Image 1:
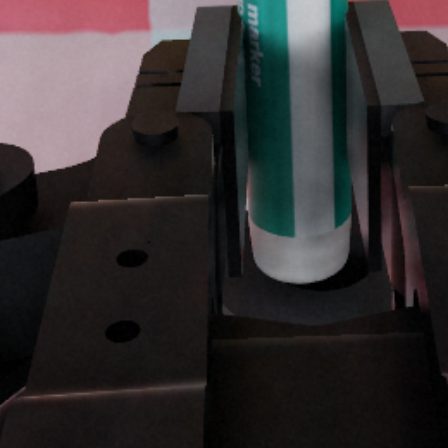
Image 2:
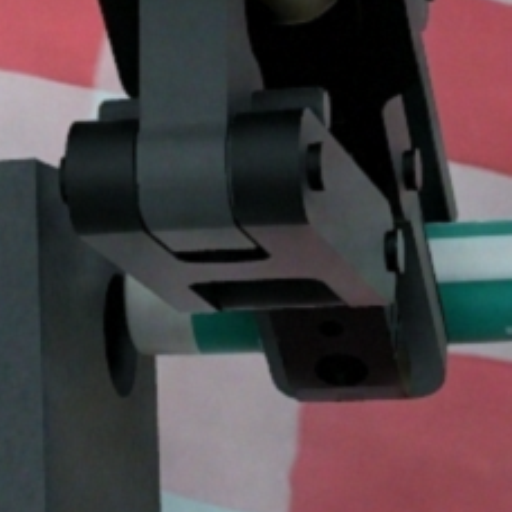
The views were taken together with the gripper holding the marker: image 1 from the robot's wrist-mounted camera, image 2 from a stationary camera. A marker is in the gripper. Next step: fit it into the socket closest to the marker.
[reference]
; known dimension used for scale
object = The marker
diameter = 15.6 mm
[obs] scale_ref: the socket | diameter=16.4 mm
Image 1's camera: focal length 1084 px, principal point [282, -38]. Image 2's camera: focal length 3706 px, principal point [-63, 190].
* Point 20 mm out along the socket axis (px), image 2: [270, 327]
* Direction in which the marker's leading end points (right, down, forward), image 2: [-0.96, 0.06, 0.28]
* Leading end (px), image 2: [134, 299]
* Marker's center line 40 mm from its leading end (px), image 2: [440, 284]
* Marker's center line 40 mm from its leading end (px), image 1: [293, 16]
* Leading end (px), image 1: [301, 258]
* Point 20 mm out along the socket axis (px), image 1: [320, 145]
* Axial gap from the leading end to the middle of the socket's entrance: 2 mm
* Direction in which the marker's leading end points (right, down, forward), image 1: [0.03, 0.94, 0.33]
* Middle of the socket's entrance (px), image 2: [120, 335]
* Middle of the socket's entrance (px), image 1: [321, 257]
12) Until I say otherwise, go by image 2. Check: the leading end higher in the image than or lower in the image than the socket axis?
Higher
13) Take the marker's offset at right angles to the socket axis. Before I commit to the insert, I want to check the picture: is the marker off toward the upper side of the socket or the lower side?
It's off toward the upper side in the picture.
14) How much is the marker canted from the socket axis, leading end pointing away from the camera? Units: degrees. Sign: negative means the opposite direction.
-2
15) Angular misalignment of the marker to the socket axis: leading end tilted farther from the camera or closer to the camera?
Closer
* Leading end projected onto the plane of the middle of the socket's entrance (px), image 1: [301, 271]
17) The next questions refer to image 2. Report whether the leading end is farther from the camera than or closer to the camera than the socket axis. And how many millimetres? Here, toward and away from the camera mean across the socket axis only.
0 mm
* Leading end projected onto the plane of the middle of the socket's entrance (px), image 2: [118, 300]
